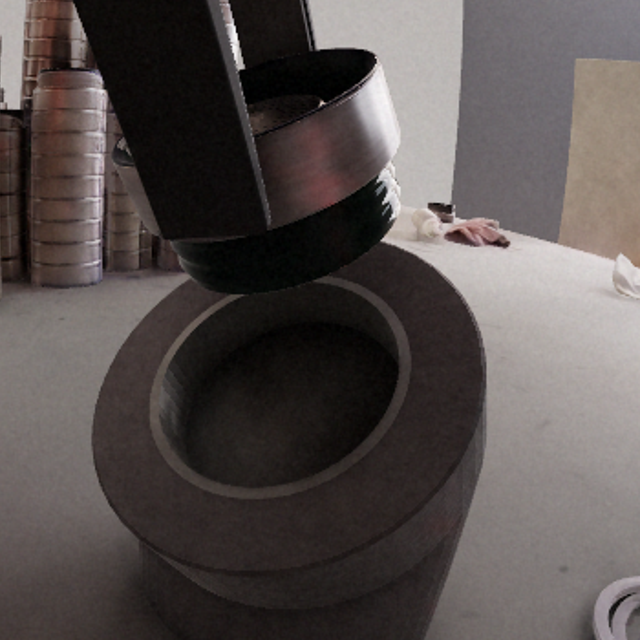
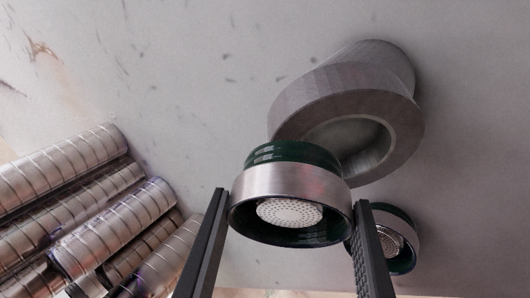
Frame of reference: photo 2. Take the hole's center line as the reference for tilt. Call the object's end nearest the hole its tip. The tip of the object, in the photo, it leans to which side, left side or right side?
right

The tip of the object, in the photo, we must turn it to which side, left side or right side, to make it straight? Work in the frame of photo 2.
left

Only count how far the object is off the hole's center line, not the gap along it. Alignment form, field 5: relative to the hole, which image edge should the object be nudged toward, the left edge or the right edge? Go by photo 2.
Right edge

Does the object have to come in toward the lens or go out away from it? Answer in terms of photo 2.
out
